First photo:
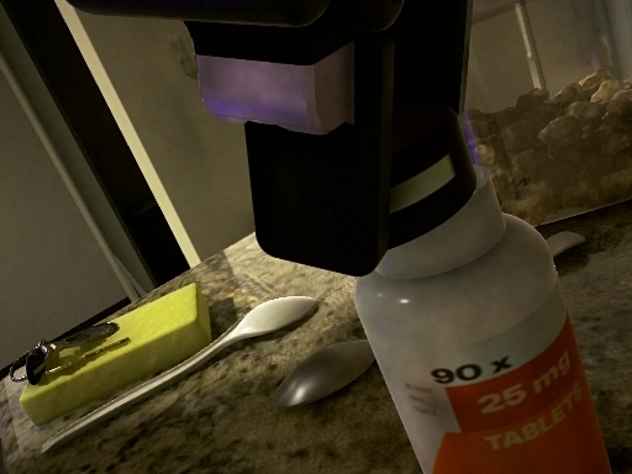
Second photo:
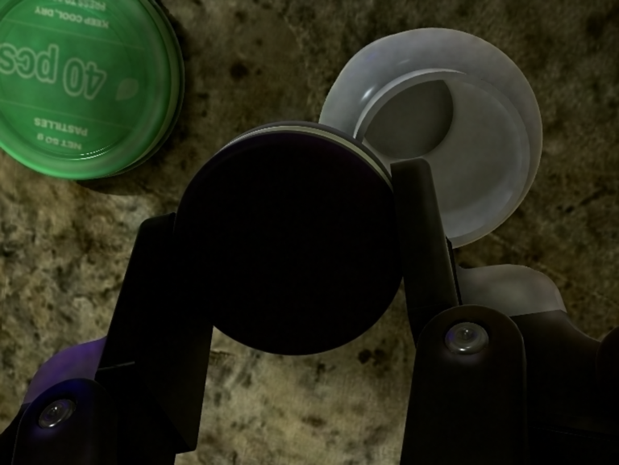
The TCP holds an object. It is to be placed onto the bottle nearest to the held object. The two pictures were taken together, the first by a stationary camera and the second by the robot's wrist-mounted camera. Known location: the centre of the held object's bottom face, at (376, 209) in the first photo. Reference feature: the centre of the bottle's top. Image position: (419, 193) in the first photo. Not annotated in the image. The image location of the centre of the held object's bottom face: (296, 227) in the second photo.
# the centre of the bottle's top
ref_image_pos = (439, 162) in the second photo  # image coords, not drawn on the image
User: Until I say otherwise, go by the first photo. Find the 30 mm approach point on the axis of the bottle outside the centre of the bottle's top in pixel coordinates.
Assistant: (378, 75)
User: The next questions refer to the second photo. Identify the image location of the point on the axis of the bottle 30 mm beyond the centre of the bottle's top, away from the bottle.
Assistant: (463, 195)
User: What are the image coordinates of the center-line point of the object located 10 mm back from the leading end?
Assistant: (289, 244)
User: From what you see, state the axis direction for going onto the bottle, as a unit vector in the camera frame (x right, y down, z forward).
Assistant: [0.07, -0.27, 0.96]
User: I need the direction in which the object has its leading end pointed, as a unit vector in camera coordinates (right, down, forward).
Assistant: [0.10, -0.31, 0.94]
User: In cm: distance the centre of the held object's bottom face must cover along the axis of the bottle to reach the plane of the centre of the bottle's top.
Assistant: 0.9 cm
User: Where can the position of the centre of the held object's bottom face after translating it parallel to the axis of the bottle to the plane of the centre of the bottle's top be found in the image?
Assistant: (300, 215)
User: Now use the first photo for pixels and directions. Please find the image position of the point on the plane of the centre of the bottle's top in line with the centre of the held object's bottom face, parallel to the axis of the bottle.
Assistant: (391, 248)
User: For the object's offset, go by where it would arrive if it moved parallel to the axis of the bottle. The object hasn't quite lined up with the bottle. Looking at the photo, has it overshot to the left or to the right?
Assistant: It has overshot to the left.
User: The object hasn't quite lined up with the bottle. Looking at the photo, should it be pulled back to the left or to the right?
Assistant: It should be pulled back to the right.
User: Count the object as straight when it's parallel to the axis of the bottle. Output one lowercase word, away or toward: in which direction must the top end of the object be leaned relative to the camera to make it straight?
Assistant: away
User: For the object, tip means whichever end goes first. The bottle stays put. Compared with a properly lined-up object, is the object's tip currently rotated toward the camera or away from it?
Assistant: The tip is rotated 3.2° away from the camera.
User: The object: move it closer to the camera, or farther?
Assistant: Farther
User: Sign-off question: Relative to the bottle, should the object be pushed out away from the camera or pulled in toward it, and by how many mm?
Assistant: Out away from the camera, 27 mm
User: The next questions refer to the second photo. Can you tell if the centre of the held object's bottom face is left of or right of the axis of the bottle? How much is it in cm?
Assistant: left, 2.7 cm
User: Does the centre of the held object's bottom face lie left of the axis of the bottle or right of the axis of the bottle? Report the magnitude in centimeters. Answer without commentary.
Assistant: left, 2.7 cm
